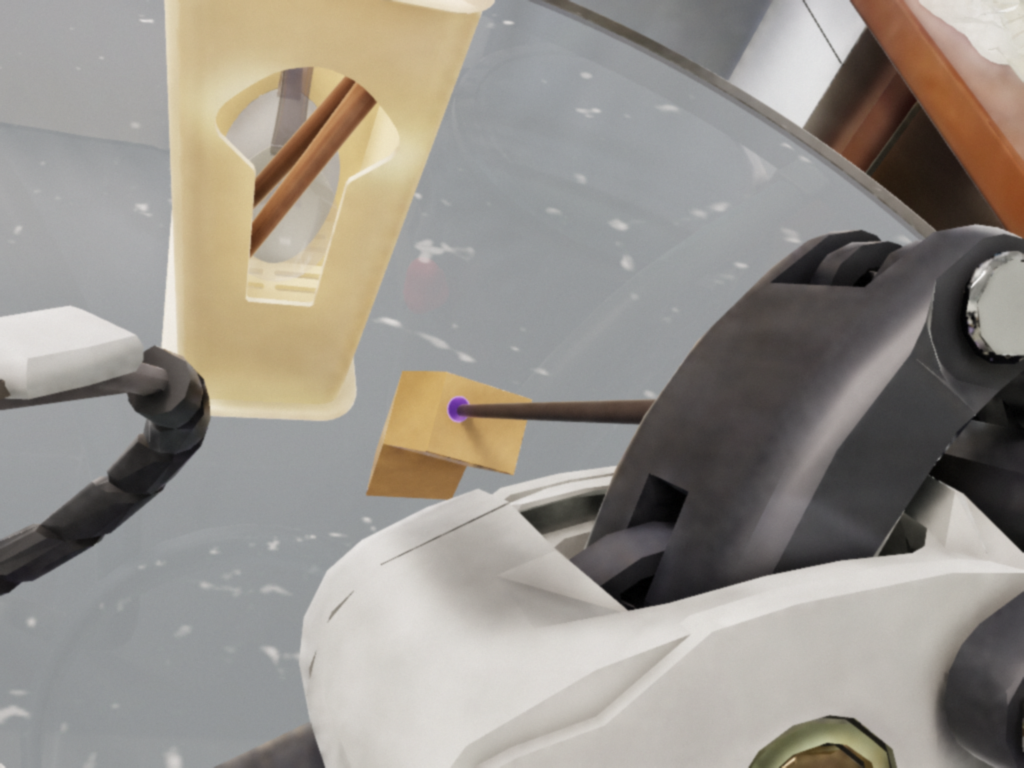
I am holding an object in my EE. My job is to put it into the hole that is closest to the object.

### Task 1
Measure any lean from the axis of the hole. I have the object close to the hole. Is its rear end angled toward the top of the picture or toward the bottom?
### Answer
Top
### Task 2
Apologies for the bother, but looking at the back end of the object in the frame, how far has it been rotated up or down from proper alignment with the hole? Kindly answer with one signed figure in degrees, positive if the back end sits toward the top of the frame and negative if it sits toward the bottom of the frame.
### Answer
+3°
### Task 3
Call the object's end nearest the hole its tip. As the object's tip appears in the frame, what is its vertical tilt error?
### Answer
Tip tilted down
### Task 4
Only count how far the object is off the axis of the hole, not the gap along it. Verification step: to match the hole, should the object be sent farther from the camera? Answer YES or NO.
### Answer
NO
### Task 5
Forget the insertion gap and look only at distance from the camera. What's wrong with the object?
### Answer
Too far from the camera.
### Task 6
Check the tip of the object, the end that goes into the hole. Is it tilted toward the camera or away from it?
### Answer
Toward the camera
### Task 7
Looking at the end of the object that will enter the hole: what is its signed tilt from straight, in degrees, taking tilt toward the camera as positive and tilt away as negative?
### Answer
4°
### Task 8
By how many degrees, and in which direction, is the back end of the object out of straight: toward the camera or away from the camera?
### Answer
4°, away from the camera
